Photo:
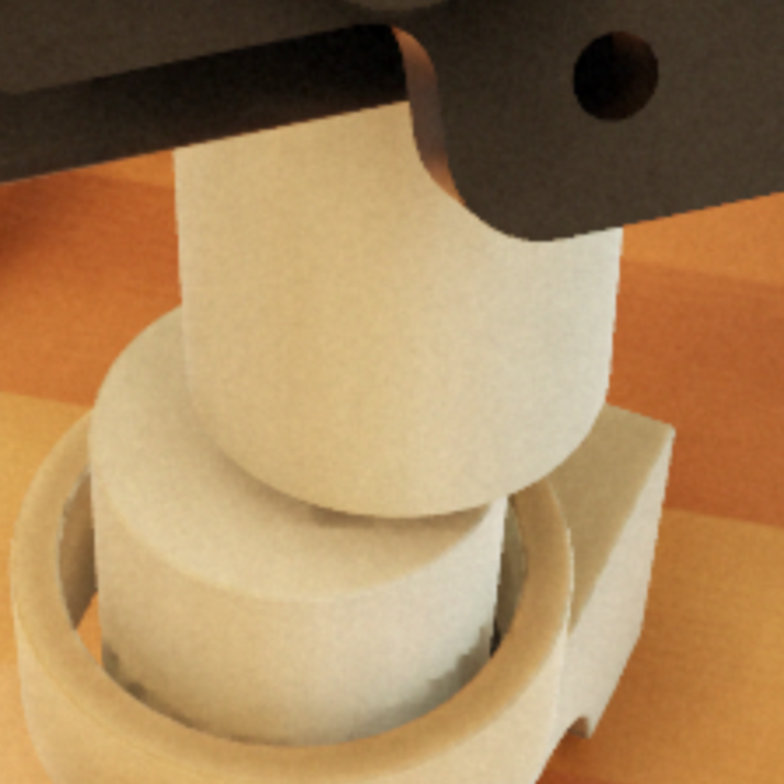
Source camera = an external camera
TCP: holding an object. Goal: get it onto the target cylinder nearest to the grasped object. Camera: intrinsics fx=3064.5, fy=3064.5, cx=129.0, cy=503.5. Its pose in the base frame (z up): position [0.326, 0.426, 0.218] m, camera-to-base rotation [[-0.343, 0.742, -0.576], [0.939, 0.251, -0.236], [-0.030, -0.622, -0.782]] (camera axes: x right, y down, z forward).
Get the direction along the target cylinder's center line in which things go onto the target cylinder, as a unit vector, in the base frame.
[0.00, 0.00, -1.00]

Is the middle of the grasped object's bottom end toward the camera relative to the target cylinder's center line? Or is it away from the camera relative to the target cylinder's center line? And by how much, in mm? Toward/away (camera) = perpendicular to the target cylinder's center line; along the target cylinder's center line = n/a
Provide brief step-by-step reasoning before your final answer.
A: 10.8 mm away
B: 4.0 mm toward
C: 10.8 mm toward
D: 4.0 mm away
Leading end at (396, 363), target cylinder at (299, 428)
Gap along the axis ≈ 2.4 mm
Pushed straight on, it lands at (394, 387)
Its miss has a component of 45.0 px away from the camera
Scale that way ≈ 11.15 px/mm
Offset = 45.0 / 11.15 = 4.0 mm
Answer: D

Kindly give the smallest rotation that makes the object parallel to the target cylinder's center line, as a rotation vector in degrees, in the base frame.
[-2, 3, 0]

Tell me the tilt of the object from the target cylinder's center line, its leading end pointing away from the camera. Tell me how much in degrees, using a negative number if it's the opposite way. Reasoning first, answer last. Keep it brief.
If it were straight, the object would be seen about 41° from end-on
It's seen about 45° from end-on
Its top leans 45 - 41 = 4° away from the camera, so its leading end points toward the camera
Answer: -4

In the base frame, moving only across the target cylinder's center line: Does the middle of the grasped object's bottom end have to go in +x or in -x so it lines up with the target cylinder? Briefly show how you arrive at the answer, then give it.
Move right ≈ -6.4 mm, along [-0.27, 0.96, 0.00]
Move away from the camera ≈ -4.0 mm, along [-0.96, -0.27, 0.00]
x: -6.4 × -0.27 + -4.0 × -0.96 = 5.6 mm
Answer: +x

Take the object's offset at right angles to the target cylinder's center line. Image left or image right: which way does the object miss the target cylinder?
Image right

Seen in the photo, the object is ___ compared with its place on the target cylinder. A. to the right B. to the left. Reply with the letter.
A
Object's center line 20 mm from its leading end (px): (400, 140)
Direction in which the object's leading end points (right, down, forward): [0.05, 0.67, 0.74]
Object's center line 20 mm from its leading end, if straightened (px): (408, 155)
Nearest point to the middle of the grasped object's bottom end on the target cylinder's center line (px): (300, 405)
